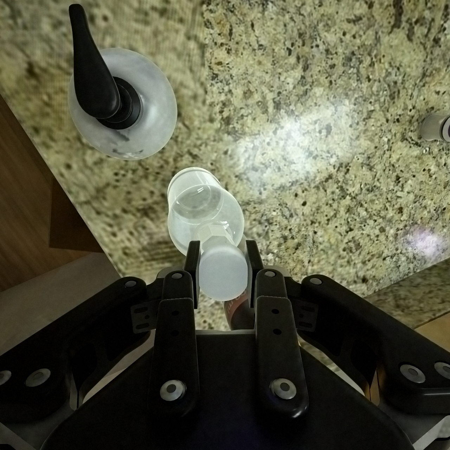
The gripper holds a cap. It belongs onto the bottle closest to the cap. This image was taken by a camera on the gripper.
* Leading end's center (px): (222, 265)
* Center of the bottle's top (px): (217, 250)
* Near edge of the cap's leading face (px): (214, 243)
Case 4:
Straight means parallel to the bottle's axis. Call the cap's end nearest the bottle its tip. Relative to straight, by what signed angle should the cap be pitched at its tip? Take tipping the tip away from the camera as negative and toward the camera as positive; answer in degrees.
+13.1°
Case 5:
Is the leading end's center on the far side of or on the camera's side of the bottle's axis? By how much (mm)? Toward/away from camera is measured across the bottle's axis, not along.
6 mm to the far side
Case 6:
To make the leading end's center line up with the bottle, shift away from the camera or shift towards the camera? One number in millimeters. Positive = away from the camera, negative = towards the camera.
-6
